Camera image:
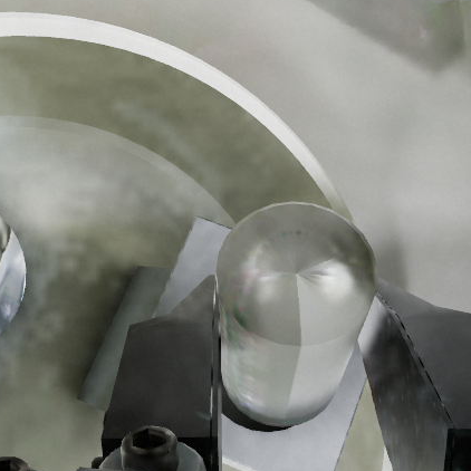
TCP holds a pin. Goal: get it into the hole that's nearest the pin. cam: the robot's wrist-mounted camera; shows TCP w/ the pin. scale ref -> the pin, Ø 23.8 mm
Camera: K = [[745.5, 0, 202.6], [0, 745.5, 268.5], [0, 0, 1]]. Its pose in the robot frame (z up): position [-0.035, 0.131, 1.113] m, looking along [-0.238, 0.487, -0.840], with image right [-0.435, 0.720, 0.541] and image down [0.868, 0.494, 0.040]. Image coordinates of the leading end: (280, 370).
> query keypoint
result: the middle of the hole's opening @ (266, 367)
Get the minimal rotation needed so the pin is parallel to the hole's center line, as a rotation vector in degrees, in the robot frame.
[-4, 7, 6]
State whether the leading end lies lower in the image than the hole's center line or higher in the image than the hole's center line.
Lower
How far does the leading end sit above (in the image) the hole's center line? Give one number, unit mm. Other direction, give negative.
-1.0
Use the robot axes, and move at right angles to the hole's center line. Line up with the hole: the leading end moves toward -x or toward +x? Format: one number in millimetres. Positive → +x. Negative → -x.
0.3
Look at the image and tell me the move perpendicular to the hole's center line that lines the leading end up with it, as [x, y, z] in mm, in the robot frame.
[0.3, -2.2, -1.8]
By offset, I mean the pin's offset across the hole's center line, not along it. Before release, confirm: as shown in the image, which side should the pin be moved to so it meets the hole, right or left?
Left
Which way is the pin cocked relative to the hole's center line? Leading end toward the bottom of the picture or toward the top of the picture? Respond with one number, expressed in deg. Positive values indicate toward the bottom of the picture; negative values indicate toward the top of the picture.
10
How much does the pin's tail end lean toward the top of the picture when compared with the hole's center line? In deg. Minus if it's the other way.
10
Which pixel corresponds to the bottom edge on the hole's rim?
(267, 432)
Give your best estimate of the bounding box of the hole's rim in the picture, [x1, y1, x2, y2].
[202, 305, 330, 432]
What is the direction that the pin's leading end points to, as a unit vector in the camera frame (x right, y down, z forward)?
[0.04, 0.44, 0.89]
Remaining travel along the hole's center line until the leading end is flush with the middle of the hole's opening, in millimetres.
Hard to tell when looking along the axis: probably 0 to 14 mm. A look from the side would settle it.
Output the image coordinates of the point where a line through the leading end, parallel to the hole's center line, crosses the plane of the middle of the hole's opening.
(279, 371)
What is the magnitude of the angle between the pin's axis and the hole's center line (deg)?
10°
